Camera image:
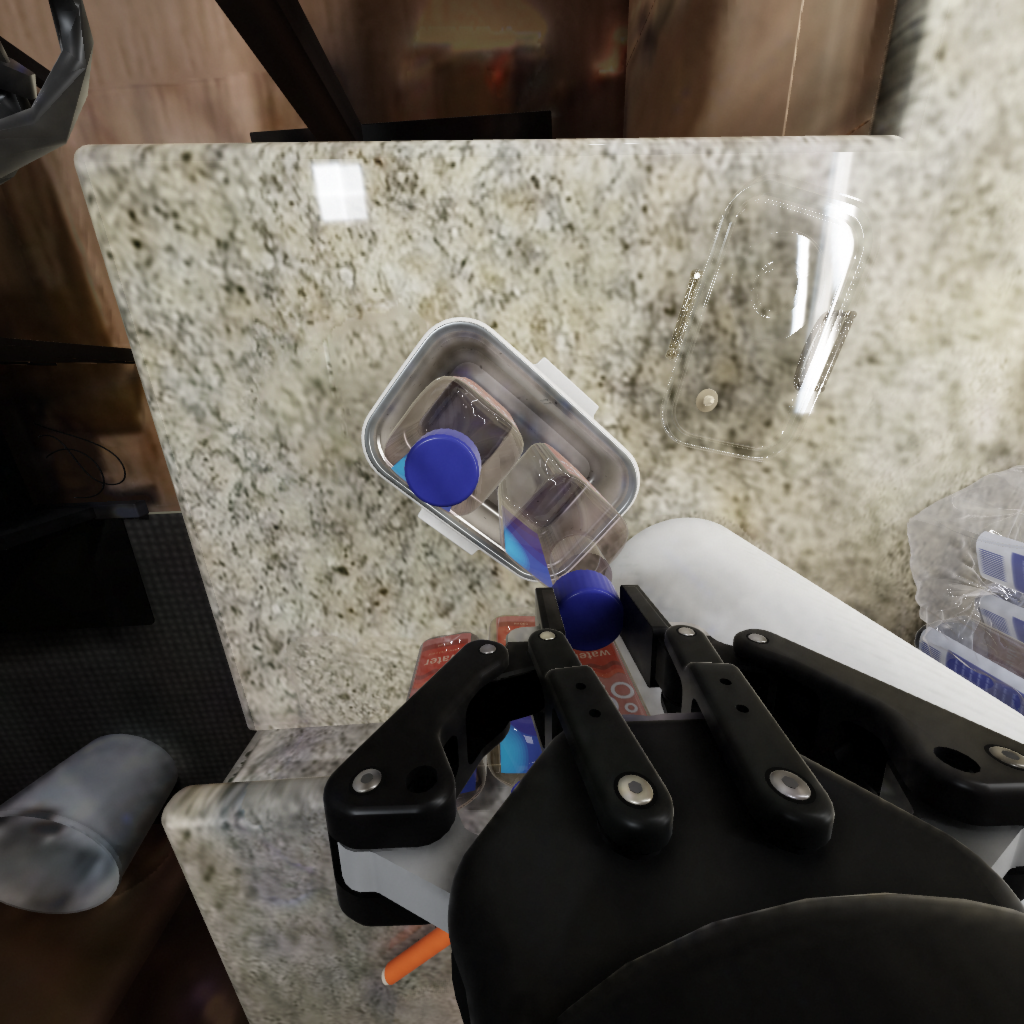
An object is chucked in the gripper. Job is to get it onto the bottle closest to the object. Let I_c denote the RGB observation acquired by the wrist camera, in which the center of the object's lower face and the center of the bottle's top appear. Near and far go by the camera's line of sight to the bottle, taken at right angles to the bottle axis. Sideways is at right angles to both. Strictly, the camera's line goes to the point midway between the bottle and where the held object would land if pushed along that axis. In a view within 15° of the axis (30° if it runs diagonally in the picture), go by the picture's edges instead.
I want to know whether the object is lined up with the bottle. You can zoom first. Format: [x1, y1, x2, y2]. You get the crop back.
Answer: [480, 510, 630, 660]
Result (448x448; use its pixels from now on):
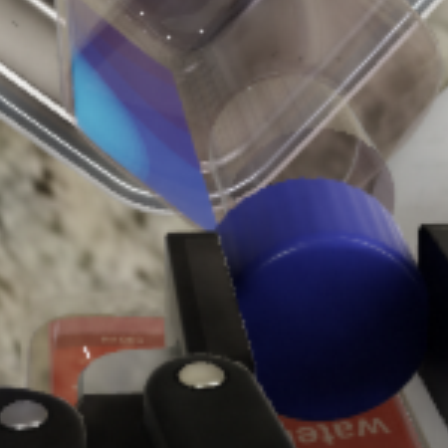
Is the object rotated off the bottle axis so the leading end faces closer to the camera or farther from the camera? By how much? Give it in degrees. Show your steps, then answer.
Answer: If it were straight, the object would be seen about 33° from end-on
It's seen about 32° from end-on
Its rear end leans 33 - 32 = 1° closer to the camera, so its leading end points farther from the camera
=> farther, 1°
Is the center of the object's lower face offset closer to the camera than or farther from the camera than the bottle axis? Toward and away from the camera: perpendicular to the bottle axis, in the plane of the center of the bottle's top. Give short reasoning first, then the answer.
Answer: Leading end at x=304, y=271, bottle at x=311, y=205
Gap along the axis ≈ 4.6 mm
Pushed straight on, it lands at x=298, y=255
Its miss has a component of 40.5 px farther from the camera
Scale that way ≈ 5.76 px/mm
Offset = 40.5 / 5.76 = 7.0 mm
=> farther
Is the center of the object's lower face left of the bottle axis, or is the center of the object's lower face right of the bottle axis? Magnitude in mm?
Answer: left, 4.8 mm
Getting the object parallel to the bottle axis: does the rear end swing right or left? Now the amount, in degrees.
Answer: right, 2°
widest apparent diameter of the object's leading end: 207 px
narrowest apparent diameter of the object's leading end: 180 px
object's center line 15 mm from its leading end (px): x=324, y=327
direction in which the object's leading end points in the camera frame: [-0.02, -0.31, 0.95]
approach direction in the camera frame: [-0.05, -0.31, 0.95]
